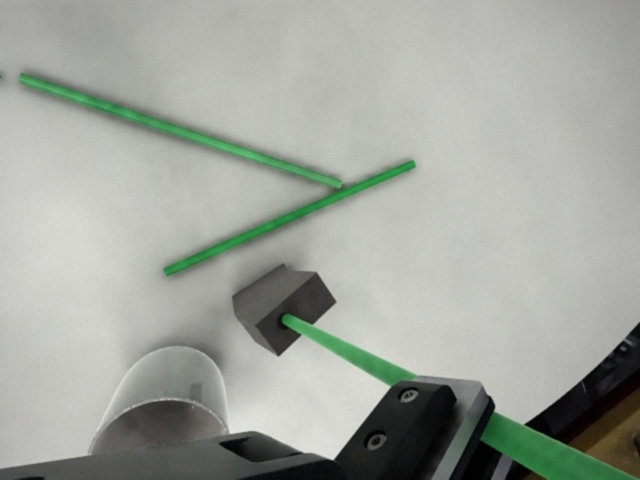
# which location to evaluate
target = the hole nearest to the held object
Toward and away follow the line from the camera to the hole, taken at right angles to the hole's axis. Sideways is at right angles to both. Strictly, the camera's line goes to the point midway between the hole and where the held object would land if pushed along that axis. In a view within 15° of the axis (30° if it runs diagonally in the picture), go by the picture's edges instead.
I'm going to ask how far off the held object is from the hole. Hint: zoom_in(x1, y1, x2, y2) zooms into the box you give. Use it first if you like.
zoom_in(240, 270, 340, 370)
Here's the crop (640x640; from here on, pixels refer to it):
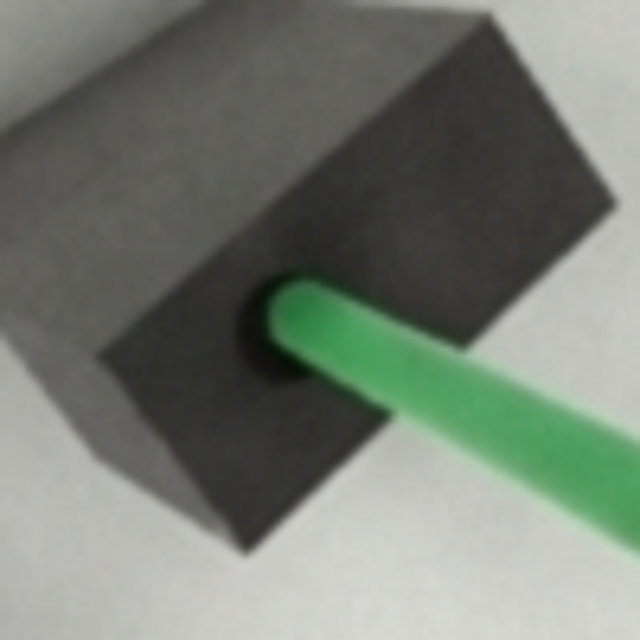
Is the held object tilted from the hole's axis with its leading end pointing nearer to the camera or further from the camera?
further
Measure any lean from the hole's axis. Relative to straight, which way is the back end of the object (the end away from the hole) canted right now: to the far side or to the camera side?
Camera side
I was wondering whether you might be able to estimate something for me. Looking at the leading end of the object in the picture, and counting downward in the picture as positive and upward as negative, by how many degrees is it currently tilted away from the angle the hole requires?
-2°
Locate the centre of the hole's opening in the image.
(286, 328)
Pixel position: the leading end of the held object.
(302, 316)
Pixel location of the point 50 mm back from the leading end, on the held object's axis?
(458, 398)
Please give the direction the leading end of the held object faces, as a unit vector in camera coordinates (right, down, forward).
[-0.37, 0.06, 0.93]
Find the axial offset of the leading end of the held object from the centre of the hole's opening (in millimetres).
3.0 mm
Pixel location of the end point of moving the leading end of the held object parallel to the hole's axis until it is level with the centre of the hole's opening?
(292, 312)
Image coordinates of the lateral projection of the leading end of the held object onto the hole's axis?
(296, 332)
